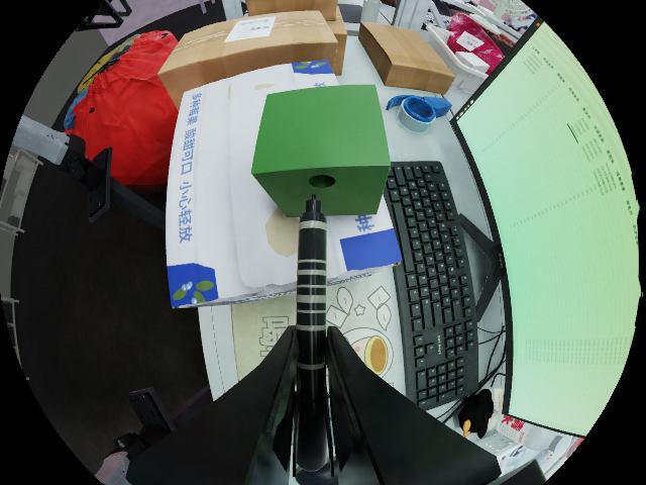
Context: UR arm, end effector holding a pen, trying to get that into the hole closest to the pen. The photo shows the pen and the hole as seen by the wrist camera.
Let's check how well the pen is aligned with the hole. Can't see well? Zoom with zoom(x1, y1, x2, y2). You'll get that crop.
zoom(240, 120, 430, 310)
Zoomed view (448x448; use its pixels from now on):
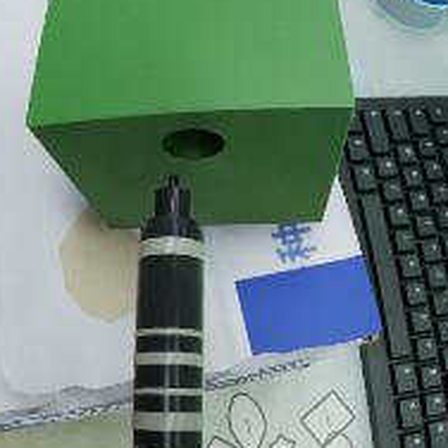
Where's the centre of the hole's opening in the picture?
(193, 144)
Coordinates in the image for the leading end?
(173, 174)
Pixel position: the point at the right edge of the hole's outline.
(225, 145)
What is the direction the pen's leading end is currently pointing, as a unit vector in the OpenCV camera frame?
[0.01, -0.97, 0.23]
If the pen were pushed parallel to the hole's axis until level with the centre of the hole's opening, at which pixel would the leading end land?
(174, 132)
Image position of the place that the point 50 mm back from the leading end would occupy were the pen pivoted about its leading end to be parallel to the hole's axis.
(169, 440)
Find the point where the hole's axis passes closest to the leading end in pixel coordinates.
(192, 185)
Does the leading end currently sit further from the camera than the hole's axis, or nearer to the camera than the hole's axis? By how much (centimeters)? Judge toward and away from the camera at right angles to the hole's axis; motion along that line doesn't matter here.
nearer, 0.50 cm
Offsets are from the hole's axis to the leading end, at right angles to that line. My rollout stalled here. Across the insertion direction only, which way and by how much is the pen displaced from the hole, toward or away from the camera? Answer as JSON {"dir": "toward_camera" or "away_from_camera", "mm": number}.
{"dir": "toward_camera", "mm": 5.0}
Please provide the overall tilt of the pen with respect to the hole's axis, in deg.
0.2°
